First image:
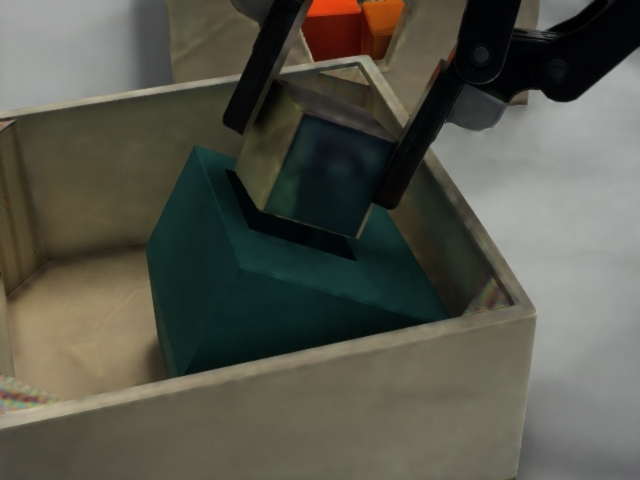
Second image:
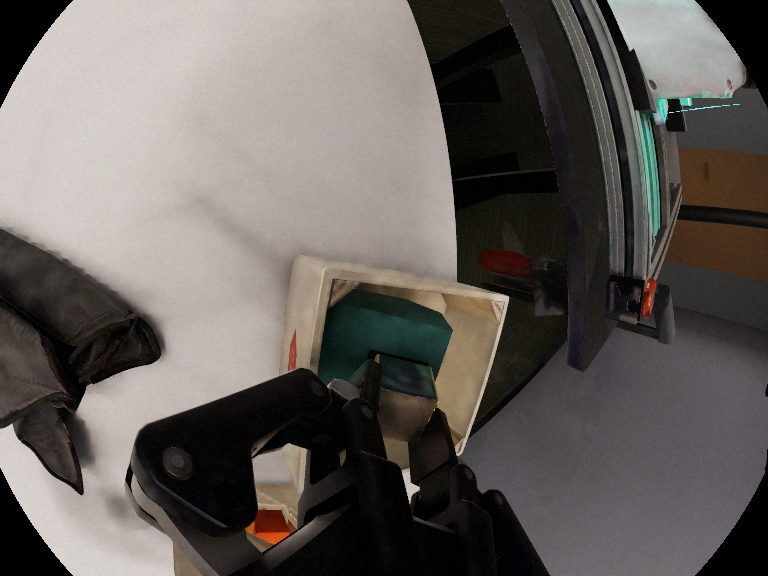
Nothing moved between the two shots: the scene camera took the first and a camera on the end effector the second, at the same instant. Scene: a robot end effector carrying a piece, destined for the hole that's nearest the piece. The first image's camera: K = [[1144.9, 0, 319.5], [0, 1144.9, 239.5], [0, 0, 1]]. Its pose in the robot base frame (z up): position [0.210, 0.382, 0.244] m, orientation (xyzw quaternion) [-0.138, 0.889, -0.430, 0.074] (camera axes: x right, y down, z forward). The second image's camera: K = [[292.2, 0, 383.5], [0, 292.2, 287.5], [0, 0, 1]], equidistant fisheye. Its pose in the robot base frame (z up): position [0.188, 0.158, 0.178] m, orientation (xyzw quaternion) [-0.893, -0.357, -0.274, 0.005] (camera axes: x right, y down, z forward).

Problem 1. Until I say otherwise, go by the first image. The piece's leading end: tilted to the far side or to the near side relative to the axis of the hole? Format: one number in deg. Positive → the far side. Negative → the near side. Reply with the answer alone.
-6

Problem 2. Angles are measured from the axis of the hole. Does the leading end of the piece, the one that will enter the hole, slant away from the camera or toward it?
toward

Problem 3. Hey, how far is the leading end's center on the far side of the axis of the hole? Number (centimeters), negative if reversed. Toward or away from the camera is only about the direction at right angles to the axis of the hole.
-0.3

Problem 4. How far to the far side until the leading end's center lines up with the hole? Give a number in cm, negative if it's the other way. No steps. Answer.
0.3

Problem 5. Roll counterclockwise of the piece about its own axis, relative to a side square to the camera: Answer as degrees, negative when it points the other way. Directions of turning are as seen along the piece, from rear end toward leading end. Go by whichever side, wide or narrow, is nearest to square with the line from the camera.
23

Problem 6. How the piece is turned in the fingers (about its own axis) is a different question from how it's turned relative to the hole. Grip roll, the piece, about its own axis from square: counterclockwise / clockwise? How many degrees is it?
25° counterclockwise

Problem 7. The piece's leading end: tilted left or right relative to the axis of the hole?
right

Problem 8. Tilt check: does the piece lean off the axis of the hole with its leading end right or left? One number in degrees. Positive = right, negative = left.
5
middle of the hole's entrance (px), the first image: (289, 214)
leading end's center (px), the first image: (294, 204)
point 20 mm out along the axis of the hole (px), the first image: (323, 151)
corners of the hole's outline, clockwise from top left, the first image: (224, 168), (325, 201), (357, 262), (249, 228)
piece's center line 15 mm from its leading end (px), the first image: (316, 153)
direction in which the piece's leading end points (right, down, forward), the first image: [-0.39, 0.88, 0.29]
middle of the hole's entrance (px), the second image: (391, 382)
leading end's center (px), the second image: (395, 382)
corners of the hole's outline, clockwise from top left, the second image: (369, 349), (429, 362), (411, 412), (355, 400)
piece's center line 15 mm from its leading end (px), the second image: (396, 400)
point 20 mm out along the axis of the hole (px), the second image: (392, 402)
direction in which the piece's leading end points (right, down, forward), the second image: [0.01, -0.30, 0.95]
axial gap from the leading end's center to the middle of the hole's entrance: 0.4 cm
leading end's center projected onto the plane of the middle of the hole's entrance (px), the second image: (395, 378)
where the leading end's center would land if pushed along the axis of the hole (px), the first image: (287, 217)
